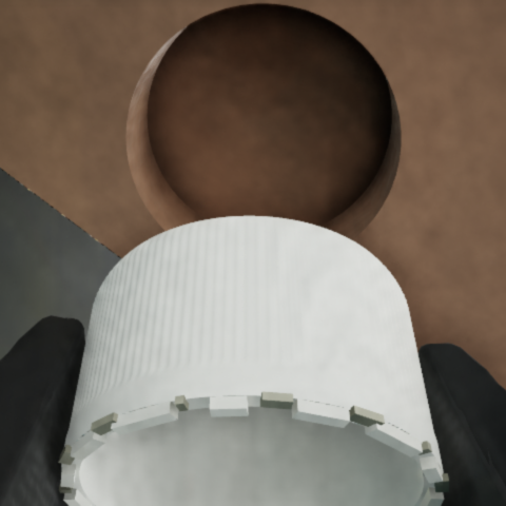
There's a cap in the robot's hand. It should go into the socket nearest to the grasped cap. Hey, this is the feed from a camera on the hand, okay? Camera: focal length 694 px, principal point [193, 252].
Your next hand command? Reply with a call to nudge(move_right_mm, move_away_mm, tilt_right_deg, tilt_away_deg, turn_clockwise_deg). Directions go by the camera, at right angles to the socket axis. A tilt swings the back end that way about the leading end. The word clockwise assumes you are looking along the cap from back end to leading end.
nudge(-2.8, -11.4, -10, -22, 0)
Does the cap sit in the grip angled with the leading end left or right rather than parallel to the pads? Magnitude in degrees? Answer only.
0 degrees
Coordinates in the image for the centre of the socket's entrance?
[259, 148]
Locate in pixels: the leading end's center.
[247, 316]
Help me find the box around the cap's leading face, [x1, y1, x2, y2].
[97, 208, 404, 394]
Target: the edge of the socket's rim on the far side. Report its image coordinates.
[232, 268]
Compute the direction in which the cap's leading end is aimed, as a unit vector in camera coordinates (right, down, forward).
[0.05, -0.75, 0.67]
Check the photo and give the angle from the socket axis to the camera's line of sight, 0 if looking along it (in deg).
16 degrees
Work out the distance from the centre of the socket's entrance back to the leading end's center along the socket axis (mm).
18 mm
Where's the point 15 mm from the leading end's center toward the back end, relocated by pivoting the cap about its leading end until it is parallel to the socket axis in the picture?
[229, 412]
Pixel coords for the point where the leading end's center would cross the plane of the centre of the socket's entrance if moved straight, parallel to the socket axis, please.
[261, 243]
